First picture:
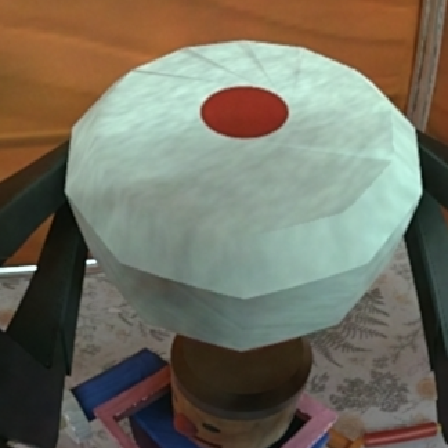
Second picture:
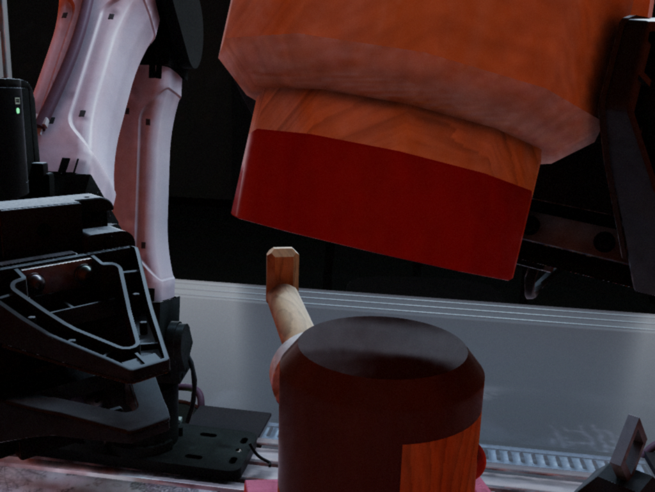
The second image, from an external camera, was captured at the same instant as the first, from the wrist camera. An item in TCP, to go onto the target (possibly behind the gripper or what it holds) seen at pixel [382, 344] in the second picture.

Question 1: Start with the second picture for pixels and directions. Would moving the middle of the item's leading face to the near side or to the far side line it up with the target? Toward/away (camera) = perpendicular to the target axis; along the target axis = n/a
Far side
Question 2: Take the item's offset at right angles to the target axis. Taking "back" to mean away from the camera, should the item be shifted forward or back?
back
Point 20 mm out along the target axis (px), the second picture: [386, 258]
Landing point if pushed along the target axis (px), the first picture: [235, 317]
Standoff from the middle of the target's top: 25.1 mm
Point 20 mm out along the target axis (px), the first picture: [249, 306]
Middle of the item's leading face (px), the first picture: [241, 266]
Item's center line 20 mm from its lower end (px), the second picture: [393, 149]
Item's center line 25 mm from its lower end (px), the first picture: [242, 217]
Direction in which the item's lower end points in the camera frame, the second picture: [-0.22, 0.97, 0.04]
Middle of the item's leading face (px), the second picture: [370, 246]
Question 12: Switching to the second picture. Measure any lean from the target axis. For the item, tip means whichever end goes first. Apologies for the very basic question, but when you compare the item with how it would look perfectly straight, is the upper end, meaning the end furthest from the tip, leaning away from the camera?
Yes
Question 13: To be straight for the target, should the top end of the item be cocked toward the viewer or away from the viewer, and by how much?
Toward the viewer, 11.9°
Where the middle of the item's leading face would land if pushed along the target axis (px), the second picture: [365, 363]
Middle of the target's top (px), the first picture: [243, 345]
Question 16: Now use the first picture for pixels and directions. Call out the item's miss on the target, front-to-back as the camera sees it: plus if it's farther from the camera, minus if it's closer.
+11.8 mm
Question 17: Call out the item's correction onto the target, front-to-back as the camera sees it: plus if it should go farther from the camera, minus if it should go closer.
-11.8 mm
